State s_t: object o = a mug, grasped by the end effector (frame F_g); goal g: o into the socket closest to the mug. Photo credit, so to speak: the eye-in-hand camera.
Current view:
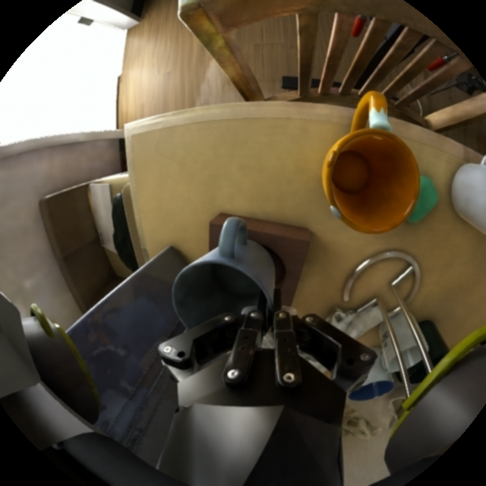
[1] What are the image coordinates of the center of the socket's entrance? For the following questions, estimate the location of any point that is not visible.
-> x=252, y=272
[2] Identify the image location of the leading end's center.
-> x=242, y=269
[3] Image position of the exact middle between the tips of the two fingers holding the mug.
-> x=270, y=297
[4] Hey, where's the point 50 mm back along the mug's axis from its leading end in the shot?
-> x=231, y=289
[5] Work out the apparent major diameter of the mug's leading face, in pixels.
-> 64 px
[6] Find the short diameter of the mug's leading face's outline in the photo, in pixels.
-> 57 px
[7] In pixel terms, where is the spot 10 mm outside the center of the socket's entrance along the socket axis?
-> x=250, y=277
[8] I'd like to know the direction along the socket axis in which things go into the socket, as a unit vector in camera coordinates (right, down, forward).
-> [0.25, -0.42, 0.87]
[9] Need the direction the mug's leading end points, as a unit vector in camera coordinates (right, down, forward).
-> [0.22, -0.26, 0.94]
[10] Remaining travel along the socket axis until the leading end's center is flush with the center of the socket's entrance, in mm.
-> 11.7 mm
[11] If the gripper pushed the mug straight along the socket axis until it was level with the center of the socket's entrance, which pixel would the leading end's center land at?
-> x=244, y=264
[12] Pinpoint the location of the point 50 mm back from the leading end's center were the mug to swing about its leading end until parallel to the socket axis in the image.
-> x=230, y=296
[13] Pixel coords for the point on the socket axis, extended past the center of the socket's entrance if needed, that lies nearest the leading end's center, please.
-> x=250, y=277
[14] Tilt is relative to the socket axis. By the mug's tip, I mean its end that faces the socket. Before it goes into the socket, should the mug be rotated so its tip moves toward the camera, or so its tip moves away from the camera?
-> It should be rotated so its tip moves toward the camera.
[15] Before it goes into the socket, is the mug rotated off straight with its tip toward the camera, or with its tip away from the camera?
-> It's rotated with its tip away from the camera.
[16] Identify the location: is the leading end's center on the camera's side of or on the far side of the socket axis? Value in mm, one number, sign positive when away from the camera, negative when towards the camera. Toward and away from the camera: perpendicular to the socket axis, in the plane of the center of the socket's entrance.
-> -6.7
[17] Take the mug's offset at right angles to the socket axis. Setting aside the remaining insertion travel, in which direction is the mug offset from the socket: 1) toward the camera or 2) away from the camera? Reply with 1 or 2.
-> 1
